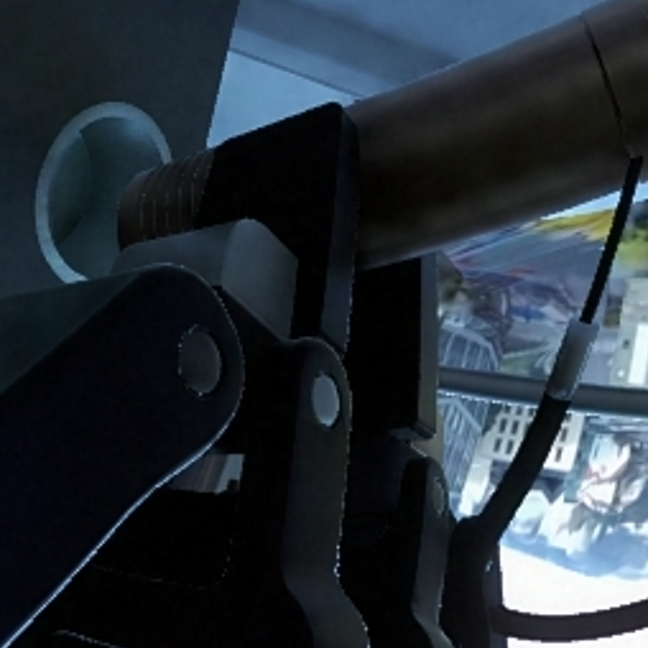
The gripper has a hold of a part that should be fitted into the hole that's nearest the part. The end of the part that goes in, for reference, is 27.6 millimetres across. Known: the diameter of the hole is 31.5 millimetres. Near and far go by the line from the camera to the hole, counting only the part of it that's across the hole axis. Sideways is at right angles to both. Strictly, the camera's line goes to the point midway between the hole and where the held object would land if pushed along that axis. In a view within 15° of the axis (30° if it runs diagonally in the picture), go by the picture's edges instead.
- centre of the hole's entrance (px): (111, 198)
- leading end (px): (167, 243)
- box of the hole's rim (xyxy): [47, 116, 166, 279]
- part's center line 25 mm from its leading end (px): (286, 210)
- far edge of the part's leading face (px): (211, 250)
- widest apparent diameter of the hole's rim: 165 px
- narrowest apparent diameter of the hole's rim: 117 px
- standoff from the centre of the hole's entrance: 12 mm
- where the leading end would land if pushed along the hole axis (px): (119, 232)
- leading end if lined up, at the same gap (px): (159, 208)
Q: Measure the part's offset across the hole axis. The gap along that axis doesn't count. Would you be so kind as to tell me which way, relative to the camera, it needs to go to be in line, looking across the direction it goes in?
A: Toward the camera
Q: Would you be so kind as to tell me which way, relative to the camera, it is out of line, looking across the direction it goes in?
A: Away from the camera
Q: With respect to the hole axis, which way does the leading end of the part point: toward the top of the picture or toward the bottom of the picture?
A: down
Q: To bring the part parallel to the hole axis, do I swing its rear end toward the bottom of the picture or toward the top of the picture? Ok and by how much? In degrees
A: 22° down
